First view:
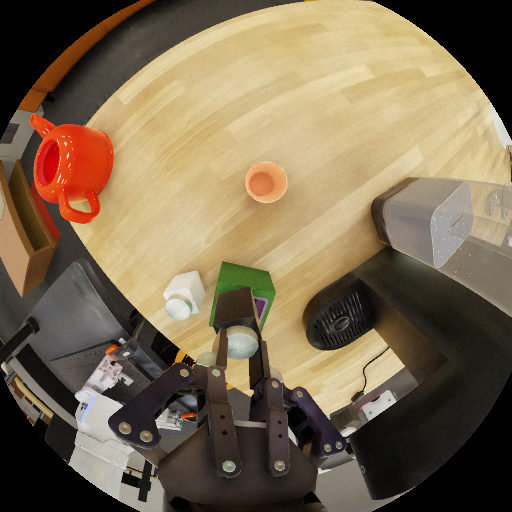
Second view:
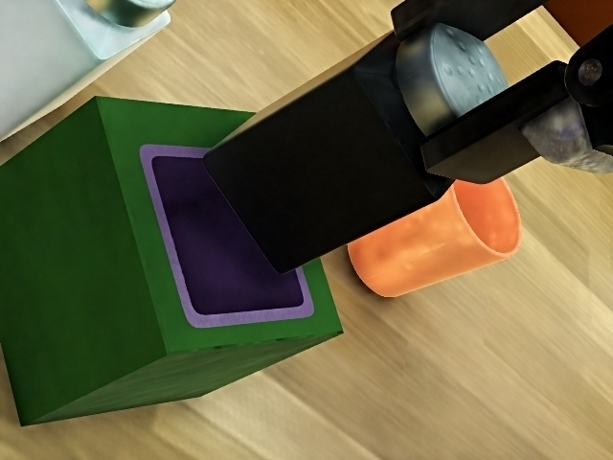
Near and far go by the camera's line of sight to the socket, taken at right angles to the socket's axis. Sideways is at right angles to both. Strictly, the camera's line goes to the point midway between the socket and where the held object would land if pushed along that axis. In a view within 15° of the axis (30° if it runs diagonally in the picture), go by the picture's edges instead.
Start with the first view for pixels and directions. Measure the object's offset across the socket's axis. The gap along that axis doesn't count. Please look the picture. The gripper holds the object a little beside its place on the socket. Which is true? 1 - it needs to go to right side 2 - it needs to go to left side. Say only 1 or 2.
1
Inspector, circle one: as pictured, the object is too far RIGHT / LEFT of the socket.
Left
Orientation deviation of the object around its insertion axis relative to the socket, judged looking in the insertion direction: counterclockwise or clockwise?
counterclockwise
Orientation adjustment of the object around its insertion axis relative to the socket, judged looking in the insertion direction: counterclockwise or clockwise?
clockwise
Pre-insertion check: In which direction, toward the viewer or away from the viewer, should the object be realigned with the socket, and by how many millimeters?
Away from the viewer, 15.3 mm
